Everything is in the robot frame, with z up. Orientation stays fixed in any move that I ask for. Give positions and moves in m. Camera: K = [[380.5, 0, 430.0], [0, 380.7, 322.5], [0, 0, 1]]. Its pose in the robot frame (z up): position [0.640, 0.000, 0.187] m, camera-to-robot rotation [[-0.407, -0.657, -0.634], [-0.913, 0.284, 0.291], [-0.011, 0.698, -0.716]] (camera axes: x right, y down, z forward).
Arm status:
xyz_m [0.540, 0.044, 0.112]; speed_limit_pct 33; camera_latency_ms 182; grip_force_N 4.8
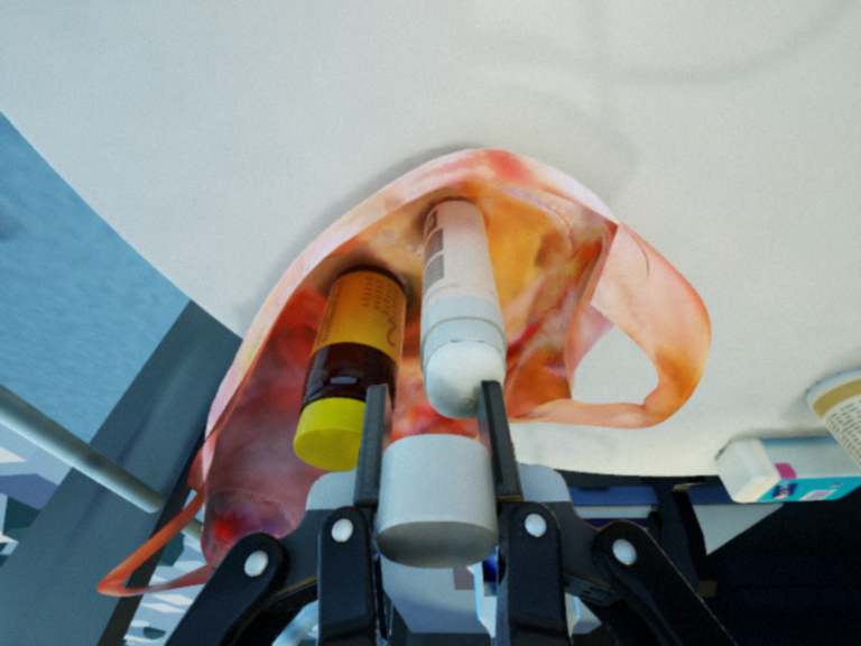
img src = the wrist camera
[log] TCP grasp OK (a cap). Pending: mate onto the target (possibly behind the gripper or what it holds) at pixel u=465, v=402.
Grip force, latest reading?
4.8 N

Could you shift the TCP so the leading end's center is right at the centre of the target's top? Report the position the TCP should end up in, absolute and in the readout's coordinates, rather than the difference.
[0.538, 0.034, 0.090]

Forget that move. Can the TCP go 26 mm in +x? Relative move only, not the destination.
[0.026, 0.000, 0.000]
